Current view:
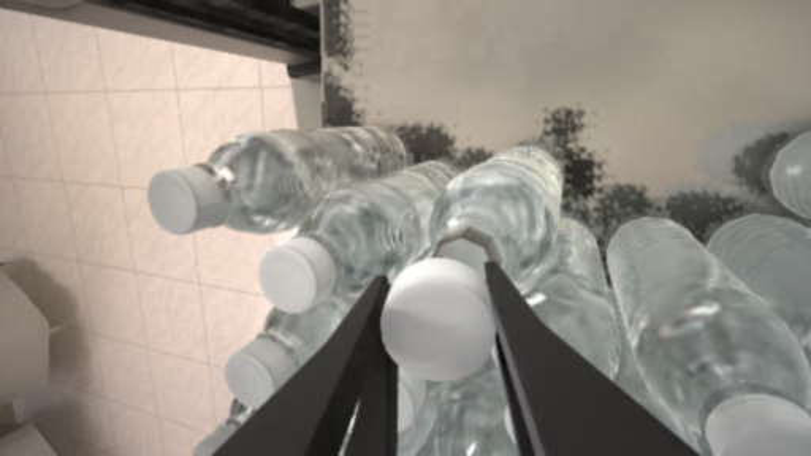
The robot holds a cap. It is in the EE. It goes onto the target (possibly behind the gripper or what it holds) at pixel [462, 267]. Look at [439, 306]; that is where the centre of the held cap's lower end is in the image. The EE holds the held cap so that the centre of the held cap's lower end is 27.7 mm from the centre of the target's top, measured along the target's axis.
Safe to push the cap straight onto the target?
No. Swing the cap's rear end 13° left, pivoting on its leading end. Move the cap 1.6 mm toward the top of the picture. Then guide it straight on.
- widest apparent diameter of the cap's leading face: 105 px
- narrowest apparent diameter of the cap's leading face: 94 px
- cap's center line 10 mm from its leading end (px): [437, 324]
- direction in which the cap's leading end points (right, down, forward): [0.13, -0.27, 0.95]
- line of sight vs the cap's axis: 27°
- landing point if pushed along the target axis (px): [463, 272]
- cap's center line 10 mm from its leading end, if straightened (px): [428, 322]
